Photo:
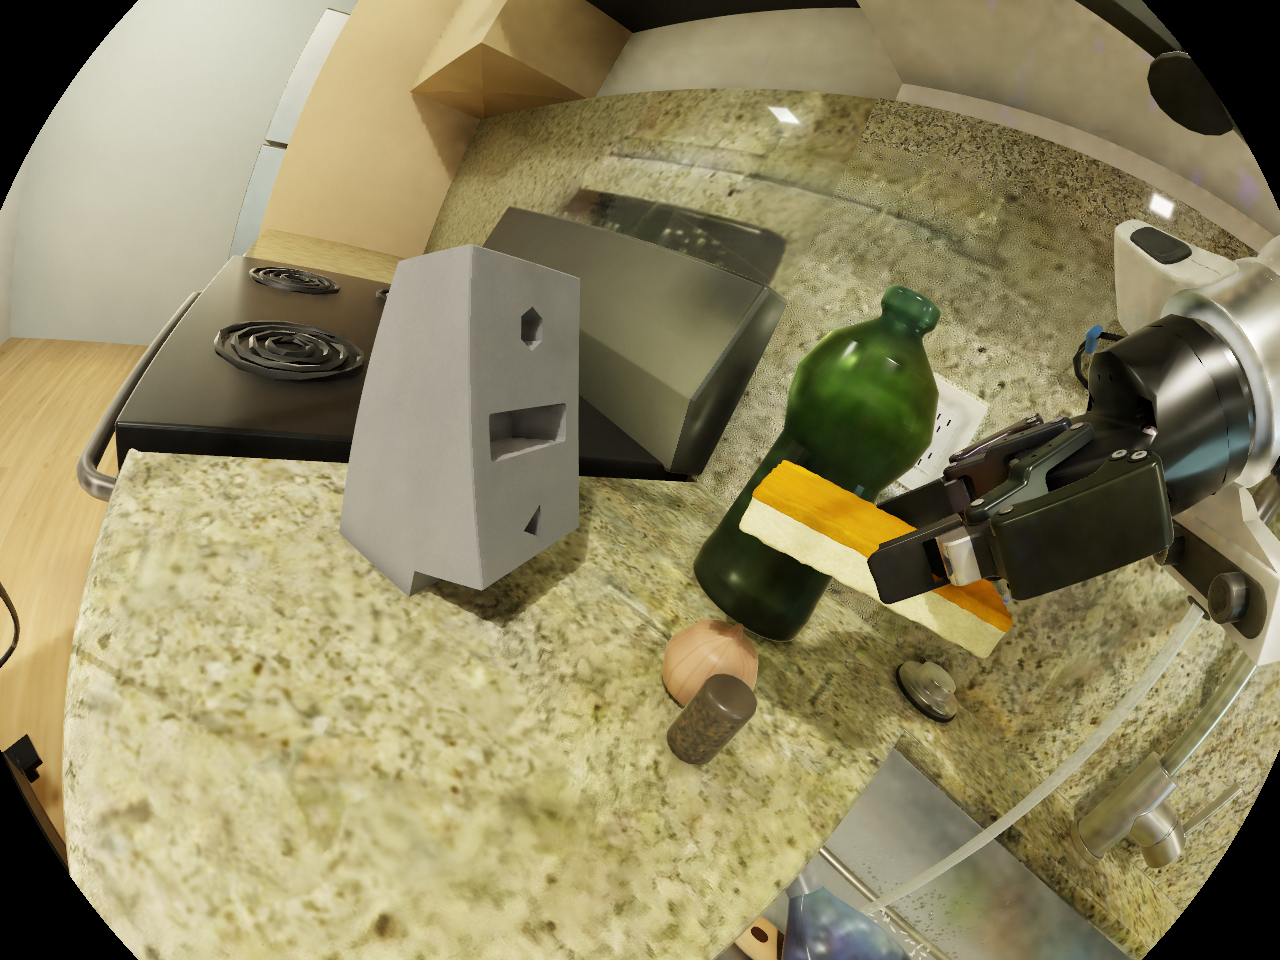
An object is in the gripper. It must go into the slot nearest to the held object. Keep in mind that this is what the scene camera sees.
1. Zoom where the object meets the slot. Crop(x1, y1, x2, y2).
crop(400, 130, 1170, 900)
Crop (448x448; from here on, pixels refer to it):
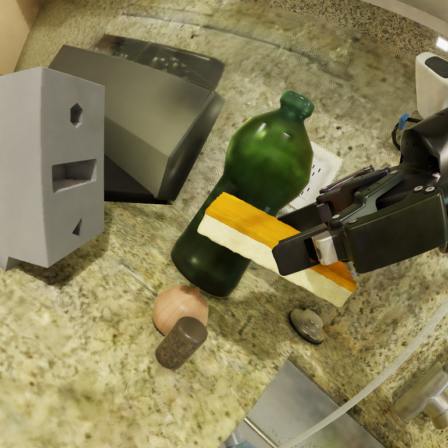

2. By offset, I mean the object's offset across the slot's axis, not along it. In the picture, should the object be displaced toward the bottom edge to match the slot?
No

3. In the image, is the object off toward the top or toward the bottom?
Bottom

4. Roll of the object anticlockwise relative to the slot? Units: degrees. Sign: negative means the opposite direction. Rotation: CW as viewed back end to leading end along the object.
0

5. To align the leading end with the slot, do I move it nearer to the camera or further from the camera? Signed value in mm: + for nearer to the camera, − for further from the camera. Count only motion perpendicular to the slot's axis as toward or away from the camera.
-2.2

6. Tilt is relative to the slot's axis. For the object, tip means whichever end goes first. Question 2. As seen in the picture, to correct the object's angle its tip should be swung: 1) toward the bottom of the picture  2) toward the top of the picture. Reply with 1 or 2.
1

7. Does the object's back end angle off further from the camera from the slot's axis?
No

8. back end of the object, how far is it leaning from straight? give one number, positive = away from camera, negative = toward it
-2°

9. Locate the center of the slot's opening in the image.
[76, 174]

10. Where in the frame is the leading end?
[211, 207]

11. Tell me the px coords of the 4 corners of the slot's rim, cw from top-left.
[51, 165], [96, 158], [96, 180], [52, 194]

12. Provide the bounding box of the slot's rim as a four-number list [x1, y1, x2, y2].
[51, 158, 96, 194]

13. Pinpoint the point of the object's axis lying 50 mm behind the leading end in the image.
[270, 238]

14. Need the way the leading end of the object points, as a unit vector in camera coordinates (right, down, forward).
[-0.83, -0.45, 0.32]

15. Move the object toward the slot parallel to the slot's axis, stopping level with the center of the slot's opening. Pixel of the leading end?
[74, 193]

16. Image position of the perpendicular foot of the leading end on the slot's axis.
[213, 184]
